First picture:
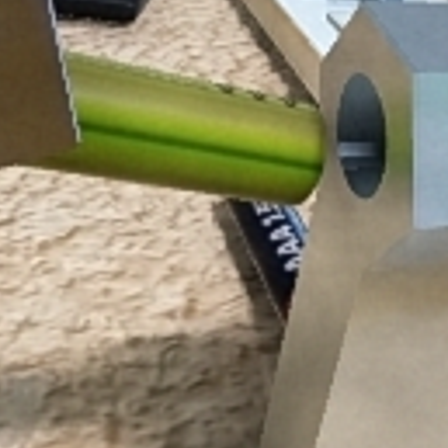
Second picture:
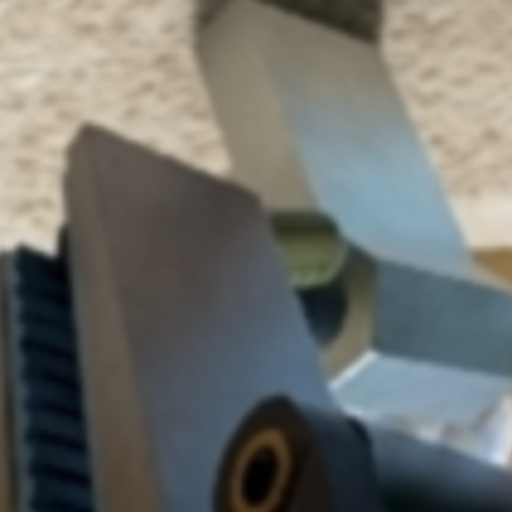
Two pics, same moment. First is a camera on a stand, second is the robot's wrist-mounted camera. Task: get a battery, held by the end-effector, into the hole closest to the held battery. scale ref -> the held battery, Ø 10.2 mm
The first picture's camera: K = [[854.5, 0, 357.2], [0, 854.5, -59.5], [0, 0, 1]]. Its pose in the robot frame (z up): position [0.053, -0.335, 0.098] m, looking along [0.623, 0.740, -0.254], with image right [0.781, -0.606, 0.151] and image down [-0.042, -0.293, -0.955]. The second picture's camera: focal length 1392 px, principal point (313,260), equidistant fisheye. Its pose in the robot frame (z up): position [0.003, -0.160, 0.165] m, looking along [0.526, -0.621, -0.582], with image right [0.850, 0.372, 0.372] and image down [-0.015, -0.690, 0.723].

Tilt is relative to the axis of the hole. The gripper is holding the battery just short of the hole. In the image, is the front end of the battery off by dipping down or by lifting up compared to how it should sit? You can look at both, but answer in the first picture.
down

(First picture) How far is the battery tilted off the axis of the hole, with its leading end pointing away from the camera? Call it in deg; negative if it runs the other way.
8

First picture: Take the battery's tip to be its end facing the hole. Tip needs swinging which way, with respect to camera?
Toward the camera.

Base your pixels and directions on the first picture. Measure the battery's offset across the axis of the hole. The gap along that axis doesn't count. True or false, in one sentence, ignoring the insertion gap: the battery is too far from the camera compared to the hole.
True, it is too far from the camera.

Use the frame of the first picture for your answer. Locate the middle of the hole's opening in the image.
(360,135)

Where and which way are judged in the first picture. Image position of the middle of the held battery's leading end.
(305,155)

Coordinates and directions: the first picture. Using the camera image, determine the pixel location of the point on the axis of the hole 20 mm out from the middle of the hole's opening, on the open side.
(142,147)

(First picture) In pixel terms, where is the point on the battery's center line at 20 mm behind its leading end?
(110,119)

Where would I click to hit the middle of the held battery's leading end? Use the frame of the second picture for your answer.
(316,246)

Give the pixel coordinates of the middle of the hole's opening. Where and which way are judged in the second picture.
(317,310)

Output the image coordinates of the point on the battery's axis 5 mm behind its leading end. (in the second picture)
(293,247)

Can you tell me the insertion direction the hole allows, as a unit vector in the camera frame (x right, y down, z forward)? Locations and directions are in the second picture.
[0.72, 0.17, 0.67]

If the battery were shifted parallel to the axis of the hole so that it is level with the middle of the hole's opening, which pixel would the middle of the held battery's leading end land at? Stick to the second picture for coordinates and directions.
(329,250)

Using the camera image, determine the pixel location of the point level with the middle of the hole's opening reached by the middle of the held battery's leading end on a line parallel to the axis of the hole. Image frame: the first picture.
(328,153)
